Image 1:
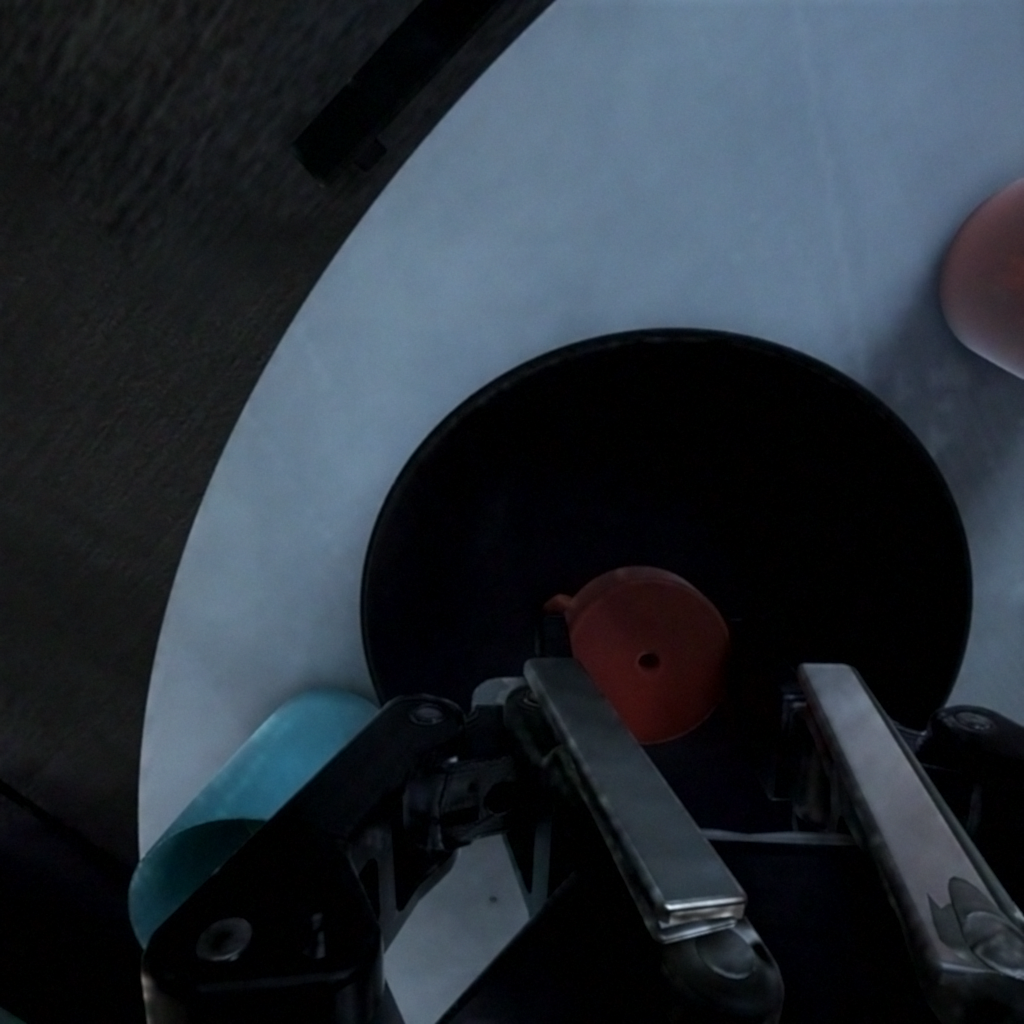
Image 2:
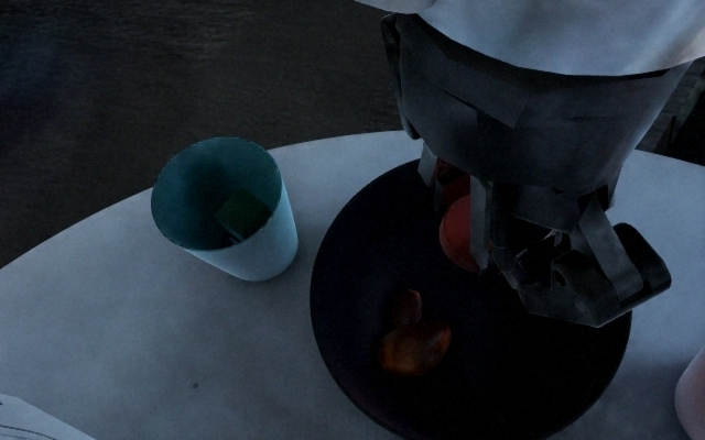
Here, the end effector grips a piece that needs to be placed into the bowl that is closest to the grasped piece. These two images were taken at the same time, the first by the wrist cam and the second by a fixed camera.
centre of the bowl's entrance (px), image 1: [653, 635]
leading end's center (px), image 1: [635, 644]
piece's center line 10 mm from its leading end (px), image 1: [644, 658]
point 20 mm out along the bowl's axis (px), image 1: [663, 673]
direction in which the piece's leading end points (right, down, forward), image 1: [-0.03, -0.14, 0.99]
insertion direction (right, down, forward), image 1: [0.06, -0.33, 0.94]
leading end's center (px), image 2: [476, 237]
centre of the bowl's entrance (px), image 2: [462, 285]
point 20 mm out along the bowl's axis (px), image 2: [462, 273]
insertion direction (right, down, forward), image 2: [0.16, 0.42, 0.89]
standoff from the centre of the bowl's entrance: 30.7 mm
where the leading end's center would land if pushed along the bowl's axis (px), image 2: [475, 259]
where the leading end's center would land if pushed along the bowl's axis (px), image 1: [624, 588]
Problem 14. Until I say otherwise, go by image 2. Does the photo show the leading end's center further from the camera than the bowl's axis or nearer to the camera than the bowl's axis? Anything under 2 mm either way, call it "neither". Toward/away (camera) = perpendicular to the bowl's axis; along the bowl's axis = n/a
further
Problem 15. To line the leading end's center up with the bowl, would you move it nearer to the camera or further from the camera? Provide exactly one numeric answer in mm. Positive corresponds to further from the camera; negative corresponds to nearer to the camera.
-15.6
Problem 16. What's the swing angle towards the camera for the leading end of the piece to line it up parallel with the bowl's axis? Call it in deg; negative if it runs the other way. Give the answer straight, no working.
-3
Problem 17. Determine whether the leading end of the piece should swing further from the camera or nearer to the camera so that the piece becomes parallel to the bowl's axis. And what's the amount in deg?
further, 3°
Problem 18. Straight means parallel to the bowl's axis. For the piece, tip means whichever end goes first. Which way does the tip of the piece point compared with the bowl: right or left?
Left
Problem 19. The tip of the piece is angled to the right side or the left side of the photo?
It is angled to the left side.
